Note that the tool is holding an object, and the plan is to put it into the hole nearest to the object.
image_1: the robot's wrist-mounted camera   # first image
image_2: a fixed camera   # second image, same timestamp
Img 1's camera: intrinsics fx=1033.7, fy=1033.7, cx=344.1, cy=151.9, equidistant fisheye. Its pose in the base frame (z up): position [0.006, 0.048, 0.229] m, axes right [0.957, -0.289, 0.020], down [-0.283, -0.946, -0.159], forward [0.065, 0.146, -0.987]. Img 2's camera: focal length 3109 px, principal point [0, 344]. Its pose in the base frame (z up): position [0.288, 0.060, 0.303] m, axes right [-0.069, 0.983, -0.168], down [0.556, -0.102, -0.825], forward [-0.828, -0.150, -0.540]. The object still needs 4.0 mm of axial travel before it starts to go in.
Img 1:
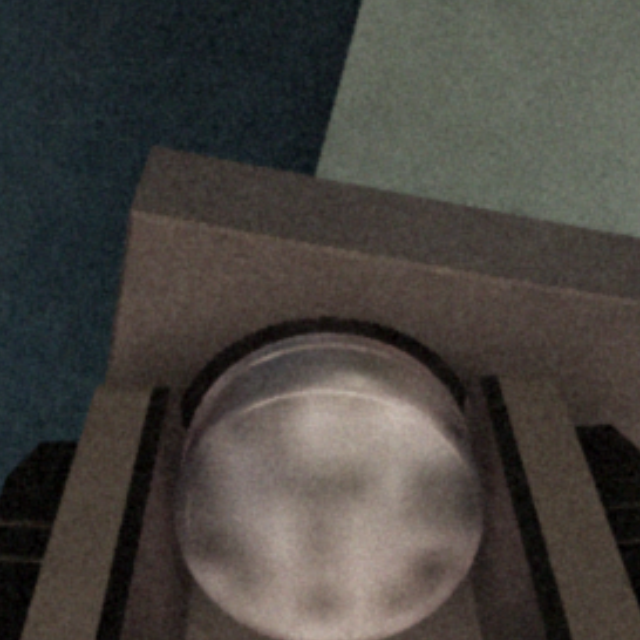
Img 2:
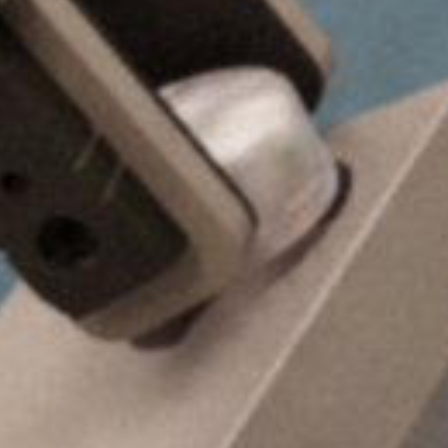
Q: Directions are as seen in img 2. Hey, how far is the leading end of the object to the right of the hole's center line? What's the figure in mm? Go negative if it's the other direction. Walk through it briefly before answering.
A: Leading end at [218, 225], hole at [237, 254]
Gap along the axis ≈ 4.0 mm
Pushed straight in, it lands at [241, 253]
Its miss has a component of 3.2 px right
Scale that way ≈ 9.29 px/mm
Offset = 3.2 / 9.29 = 0.3 mm
So: +0.3
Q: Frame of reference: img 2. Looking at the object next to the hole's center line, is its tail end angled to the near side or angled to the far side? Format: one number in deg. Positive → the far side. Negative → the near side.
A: -7
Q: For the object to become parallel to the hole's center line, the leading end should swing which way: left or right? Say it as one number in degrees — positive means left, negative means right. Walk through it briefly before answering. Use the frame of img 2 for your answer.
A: Leading end at [218, 225]
10 mm back along its center line: [181, 148]
If it were straight, that would be at [162, 156]
The difference has a component of 19.9 px right
At about 9.44 px/mm, that's 19.9 / 9.44 = 2.1 mm
Its tail end leans asin(2.1 / 10) = 12° that way, so its leading end points left
So: -12
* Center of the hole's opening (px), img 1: [325, 447]
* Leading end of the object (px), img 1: [328, 468]
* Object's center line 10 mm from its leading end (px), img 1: [329, 515]
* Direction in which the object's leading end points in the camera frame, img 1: [-0.02, -0.12, 0.99]
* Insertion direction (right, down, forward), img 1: [-0.05, -0.36, 0.93]
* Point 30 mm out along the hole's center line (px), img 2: [67, 44]
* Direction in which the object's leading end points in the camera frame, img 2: [0.42, 0.81, 0.42]
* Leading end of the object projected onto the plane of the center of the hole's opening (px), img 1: [327, 443]
